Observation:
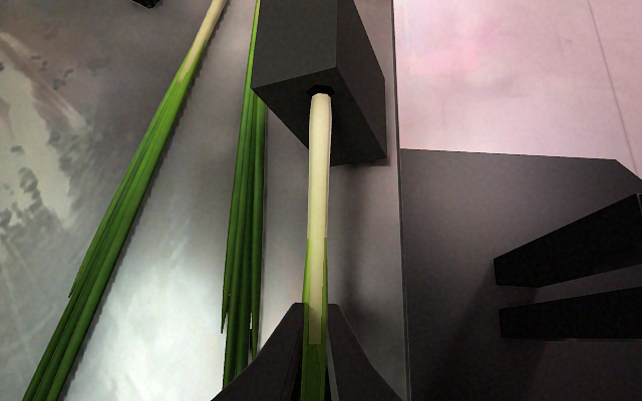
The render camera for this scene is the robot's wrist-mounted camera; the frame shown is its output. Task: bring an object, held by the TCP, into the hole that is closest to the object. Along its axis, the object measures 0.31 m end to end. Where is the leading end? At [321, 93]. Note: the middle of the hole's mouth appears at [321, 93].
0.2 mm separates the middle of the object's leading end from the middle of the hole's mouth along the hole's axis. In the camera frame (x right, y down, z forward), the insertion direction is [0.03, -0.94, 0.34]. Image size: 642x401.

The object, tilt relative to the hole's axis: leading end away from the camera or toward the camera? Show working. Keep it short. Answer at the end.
If it were straight, the object would be seen about 54° from end-on
It's seen about 64° from end-on
Its rear end leans 64 - 54 = 10° away from the camera, so its leading end points toward the camera
Answer: toward
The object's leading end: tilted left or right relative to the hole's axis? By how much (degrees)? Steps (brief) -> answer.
Leading end at [321, 93]
50 mm back along its center line: [316, 250]
If it were straight, that would be at [315, 245]
The difference has a component of 1.5 px right
At about 3.48 px/mm, that's 1.5 / 3.48 = 0.4 mm
Its rear end leans asin(0.4 / 50) = 0° that way
Answer: 0 deg
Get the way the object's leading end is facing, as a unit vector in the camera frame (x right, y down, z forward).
[0.03, -0.99, 0.17]
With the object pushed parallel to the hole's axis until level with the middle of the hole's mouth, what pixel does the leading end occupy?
[321, 93]
